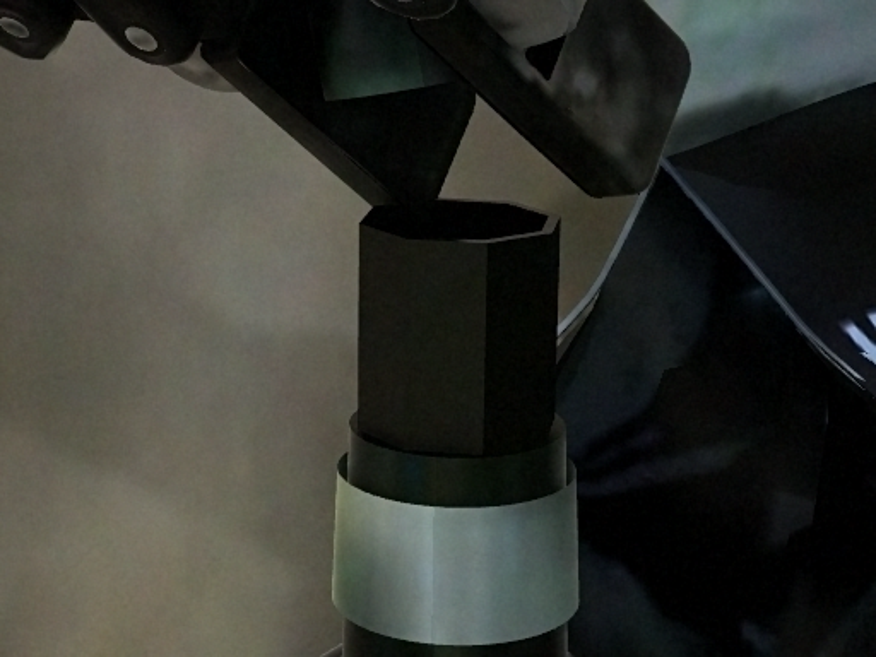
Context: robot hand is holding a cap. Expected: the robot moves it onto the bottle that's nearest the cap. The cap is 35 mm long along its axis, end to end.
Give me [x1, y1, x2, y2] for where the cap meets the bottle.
[220, 0, 660, 440]
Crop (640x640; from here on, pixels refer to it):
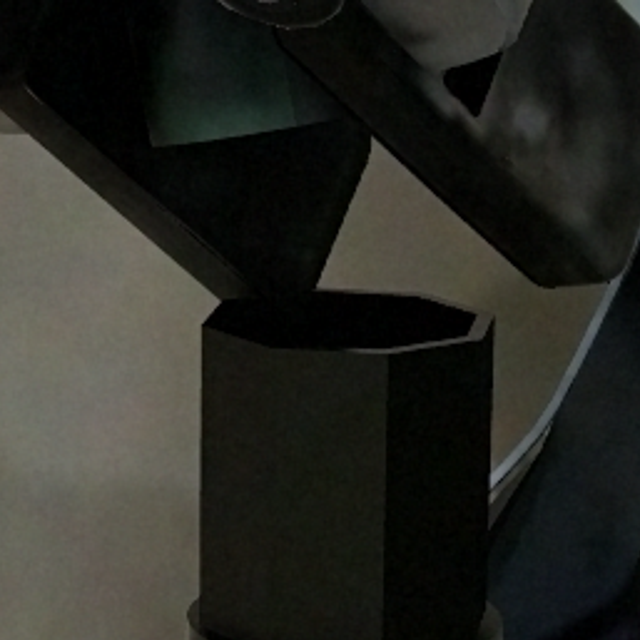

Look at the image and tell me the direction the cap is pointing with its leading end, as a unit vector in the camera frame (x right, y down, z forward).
[0.18, 0.97, 0.14]

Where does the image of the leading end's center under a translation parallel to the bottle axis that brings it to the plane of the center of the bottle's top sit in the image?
[330, 326]

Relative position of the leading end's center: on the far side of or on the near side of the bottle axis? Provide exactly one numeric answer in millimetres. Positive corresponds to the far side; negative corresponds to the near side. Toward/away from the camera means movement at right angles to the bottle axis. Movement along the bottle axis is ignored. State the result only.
-3.0

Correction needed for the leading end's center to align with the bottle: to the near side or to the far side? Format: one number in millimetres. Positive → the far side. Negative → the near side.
3.0

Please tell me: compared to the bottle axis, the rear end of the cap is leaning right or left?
Left

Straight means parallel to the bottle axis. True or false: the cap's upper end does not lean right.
true

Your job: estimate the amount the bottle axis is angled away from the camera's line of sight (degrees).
77

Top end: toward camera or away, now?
away

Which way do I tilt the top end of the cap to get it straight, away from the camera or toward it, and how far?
Toward the camera, 7 degrees

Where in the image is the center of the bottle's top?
[350, 319]
